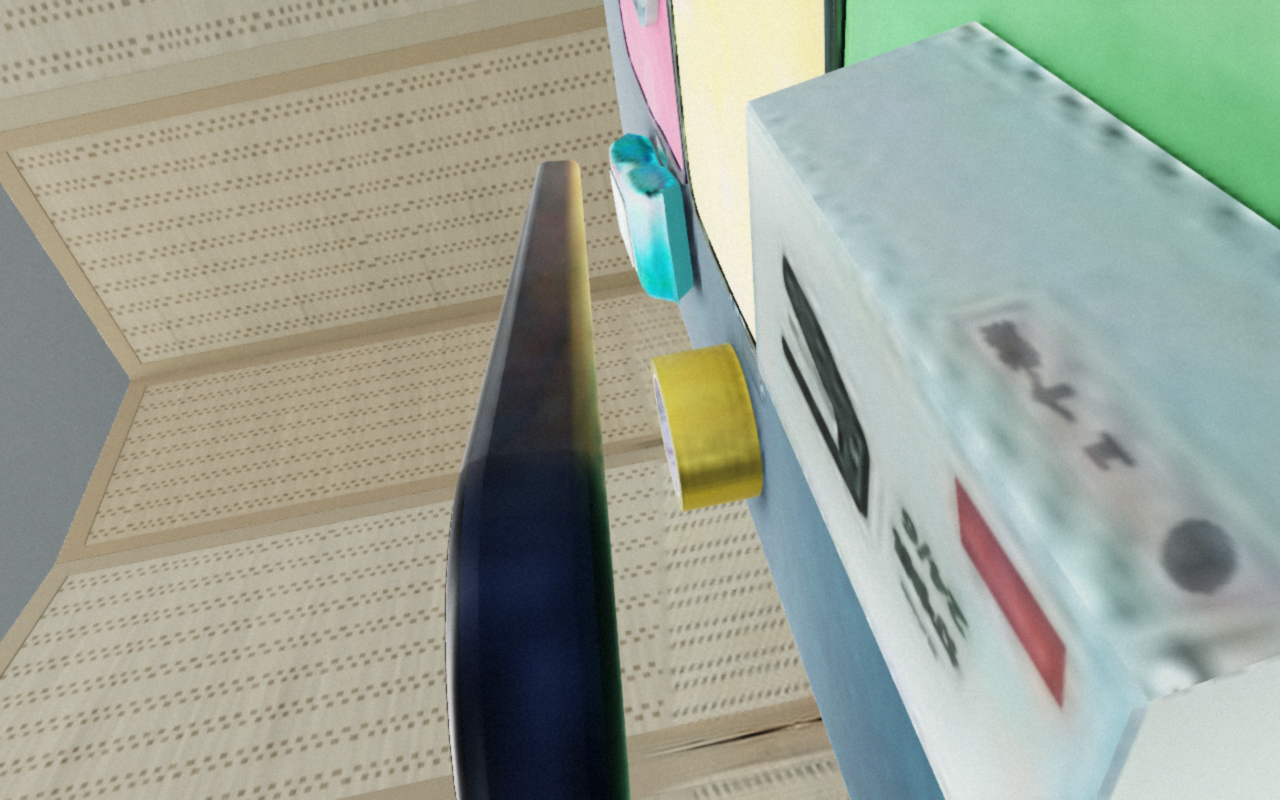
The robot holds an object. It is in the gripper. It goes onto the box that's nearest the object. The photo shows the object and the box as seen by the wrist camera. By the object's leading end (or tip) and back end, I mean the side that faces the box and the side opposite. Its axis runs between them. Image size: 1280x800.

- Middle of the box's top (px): (852, 449)
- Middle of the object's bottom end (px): (605, 497)
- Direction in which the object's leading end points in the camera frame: [1.00, -0.08, 0.05]
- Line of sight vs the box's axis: 75°
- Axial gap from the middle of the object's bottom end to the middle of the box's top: 38.7 mm
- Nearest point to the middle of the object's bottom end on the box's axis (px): (606, 499)
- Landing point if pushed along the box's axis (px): (851, 447)
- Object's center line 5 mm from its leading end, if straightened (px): (573, 504)

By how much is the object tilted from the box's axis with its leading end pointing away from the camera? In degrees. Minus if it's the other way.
1

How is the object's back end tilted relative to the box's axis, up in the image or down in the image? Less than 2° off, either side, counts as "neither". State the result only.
Up

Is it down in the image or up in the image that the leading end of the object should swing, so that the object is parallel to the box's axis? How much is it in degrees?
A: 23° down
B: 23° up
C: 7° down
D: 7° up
D

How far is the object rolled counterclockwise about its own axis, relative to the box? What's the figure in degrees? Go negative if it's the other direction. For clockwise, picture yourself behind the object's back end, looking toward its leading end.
17

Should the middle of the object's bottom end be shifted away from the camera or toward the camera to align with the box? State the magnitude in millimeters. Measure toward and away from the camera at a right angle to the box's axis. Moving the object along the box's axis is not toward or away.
Toward, 0.3 mm
